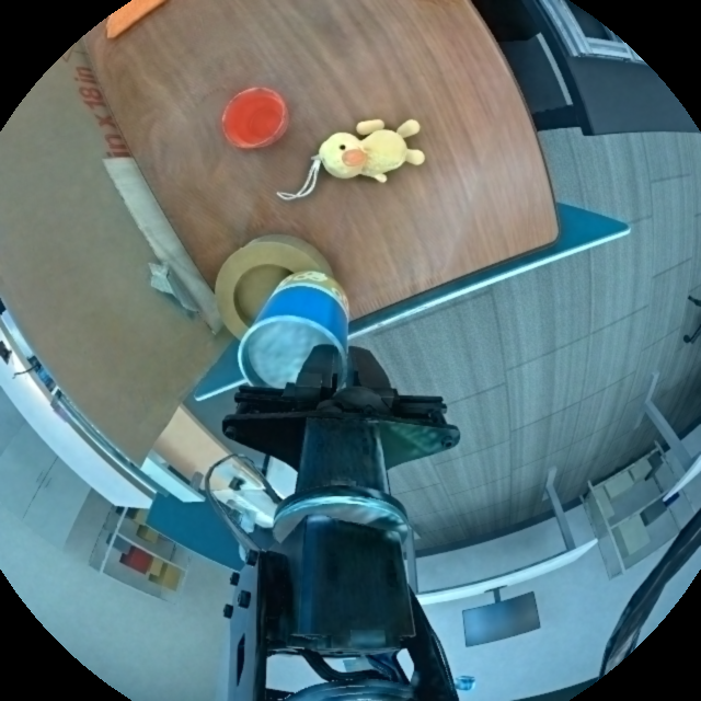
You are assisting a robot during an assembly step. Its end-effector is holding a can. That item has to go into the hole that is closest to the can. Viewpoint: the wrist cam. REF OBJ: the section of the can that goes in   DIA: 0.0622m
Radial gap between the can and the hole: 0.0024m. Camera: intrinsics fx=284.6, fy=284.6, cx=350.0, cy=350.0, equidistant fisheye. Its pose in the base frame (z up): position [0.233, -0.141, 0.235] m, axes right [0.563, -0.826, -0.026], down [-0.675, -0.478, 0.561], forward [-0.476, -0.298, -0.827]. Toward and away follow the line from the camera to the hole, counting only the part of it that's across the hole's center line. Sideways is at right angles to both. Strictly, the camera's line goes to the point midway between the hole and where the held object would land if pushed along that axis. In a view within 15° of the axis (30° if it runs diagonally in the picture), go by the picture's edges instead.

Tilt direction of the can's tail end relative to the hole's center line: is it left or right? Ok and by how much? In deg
0.2° right
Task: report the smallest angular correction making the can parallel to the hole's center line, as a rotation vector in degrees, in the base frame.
[0, 0, 0]
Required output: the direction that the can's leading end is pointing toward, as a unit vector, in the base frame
[-0.01, 0.00, -1.00]
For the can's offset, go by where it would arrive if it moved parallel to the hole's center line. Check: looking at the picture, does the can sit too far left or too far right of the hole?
Too far right
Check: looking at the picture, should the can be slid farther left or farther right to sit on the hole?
Farther left
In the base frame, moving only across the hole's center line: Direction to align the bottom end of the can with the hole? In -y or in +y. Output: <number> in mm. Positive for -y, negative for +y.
-29.2
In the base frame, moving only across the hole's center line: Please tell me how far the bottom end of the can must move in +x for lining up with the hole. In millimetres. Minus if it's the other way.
-15.9
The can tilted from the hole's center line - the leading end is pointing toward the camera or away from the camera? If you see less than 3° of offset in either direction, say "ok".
ok
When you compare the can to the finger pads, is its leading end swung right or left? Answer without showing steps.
Right
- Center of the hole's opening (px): (270, 303)
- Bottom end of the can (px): (310, 307)
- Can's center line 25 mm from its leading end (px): (305, 322)
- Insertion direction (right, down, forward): [0.03, -0.56, 0.83]
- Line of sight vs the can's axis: 26.8°
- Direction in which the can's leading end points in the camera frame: [0.02, -0.56, 0.83]
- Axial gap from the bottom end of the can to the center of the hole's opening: 2.7 mm
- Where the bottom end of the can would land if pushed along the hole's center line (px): (310, 306)
